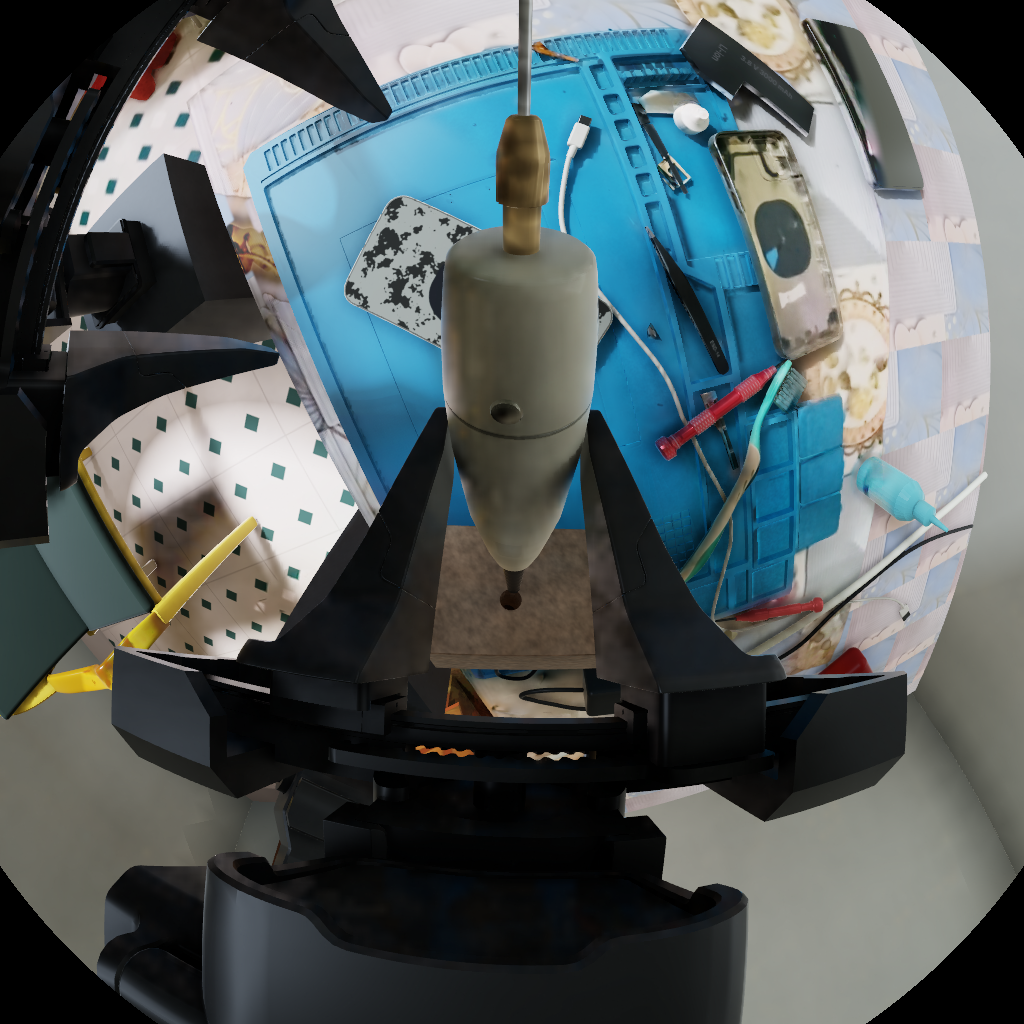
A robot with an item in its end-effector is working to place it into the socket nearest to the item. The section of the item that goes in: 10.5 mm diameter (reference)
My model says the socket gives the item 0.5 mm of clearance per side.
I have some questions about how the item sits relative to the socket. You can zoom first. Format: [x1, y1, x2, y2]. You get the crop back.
[440, 530, 540, 630]
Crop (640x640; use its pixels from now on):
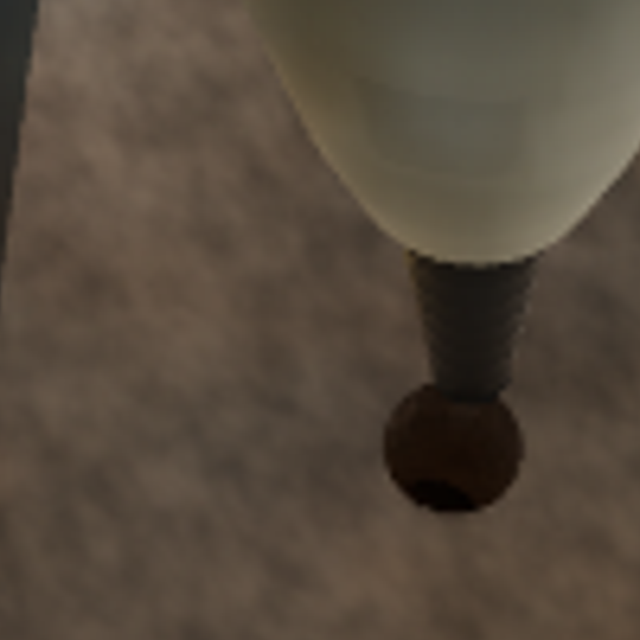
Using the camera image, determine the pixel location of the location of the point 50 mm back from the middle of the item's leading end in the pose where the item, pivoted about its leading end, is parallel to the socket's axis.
(536, 114)
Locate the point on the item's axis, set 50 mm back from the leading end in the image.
(478, 81)
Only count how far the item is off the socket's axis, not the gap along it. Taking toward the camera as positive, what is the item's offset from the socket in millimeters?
-4 mm
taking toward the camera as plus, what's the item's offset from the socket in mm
-4 mm
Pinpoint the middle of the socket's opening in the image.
(452, 446)
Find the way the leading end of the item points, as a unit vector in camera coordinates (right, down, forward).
[-0.01, 0.51, 0.86]
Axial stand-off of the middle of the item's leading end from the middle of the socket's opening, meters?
0.009 m
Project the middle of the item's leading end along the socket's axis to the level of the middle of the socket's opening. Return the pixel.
(461, 403)
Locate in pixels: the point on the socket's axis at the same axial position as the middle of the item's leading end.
(461, 412)
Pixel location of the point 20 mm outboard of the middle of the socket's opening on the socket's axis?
(472, 370)
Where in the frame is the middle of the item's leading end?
(470, 368)
